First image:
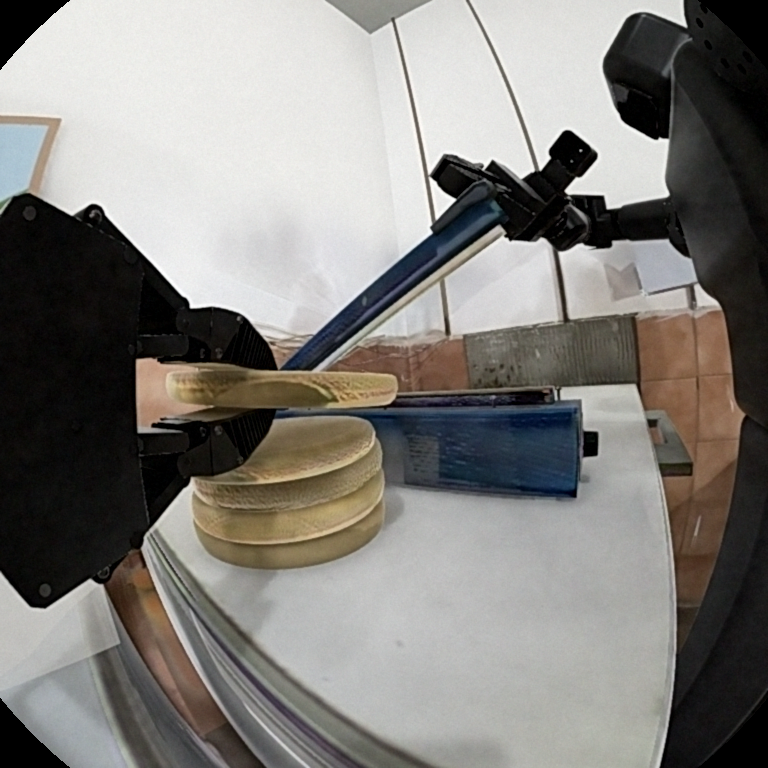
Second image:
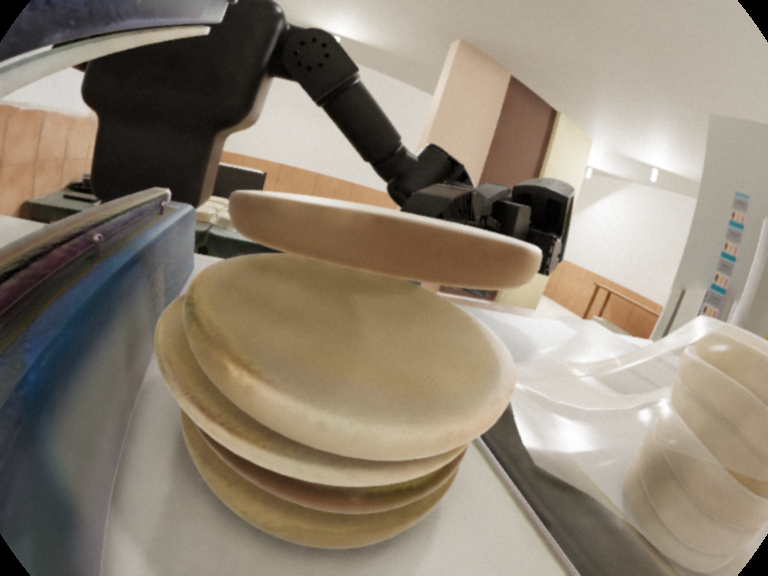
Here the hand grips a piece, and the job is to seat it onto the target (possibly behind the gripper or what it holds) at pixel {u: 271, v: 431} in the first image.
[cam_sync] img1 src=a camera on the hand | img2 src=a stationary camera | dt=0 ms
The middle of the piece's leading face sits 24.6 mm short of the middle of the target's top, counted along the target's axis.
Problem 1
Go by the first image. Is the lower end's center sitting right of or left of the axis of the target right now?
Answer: right
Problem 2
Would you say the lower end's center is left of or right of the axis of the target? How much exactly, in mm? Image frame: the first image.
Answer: 8 mm right
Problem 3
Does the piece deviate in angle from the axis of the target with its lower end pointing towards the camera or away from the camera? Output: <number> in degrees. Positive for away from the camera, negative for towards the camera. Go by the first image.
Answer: -0.1
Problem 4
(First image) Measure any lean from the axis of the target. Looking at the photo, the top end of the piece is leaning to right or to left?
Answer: right
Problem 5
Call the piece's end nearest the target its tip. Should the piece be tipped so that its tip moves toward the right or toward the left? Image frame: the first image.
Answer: Its tip should move toward the right.
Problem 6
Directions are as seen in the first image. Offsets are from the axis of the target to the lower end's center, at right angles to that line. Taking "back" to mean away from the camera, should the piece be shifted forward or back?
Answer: back
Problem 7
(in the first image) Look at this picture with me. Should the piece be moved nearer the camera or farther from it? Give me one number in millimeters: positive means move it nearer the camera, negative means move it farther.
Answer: -25 mm
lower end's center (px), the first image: [278, 399]
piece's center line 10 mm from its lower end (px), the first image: [278, 383]
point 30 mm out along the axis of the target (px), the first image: [266, 390]
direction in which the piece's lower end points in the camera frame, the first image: [-0.02, 1.00, 0.01]
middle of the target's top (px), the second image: [364, 305]
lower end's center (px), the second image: [377, 242]
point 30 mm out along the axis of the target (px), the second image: [384, 240]
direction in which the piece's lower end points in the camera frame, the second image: [-0.18, 0.95, 0.26]
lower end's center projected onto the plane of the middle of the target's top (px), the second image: [364, 287]
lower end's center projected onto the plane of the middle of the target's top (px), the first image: [283, 436]
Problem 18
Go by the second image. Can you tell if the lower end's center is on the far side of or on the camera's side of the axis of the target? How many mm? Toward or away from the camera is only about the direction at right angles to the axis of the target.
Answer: 26 mm to the far side
